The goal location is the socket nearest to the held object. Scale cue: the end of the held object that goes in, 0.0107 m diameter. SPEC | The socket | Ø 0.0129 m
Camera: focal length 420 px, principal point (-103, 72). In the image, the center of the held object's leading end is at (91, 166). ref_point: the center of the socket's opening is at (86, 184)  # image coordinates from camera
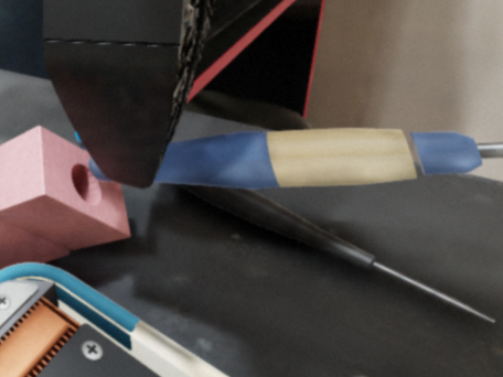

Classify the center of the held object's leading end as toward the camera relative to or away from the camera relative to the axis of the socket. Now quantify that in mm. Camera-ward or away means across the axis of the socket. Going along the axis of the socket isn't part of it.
away, 4.7 mm
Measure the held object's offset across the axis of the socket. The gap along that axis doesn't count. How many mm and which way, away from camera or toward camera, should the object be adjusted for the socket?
4.7 mm toward the camera.
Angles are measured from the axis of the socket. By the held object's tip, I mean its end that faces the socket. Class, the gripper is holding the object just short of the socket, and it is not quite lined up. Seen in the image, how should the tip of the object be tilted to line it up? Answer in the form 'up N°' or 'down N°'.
down 18°
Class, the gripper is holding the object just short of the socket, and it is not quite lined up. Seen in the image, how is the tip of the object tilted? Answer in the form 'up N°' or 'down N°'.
up 18°
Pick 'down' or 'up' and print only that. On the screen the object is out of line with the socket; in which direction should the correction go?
down
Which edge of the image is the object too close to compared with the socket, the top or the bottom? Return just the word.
top
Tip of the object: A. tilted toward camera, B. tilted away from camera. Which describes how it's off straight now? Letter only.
A
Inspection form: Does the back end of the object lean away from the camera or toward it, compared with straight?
The back end leans 7° away from the camera.
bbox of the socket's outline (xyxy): [71, 163, 101, 205]
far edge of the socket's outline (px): (97, 179)
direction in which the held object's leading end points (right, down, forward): [-0.67, 0.20, 0.71]
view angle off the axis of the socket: 58°
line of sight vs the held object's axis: 67°
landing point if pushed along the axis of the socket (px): (87, 167)
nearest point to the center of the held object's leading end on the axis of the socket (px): (90, 182)
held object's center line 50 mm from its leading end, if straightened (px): (272, 96)
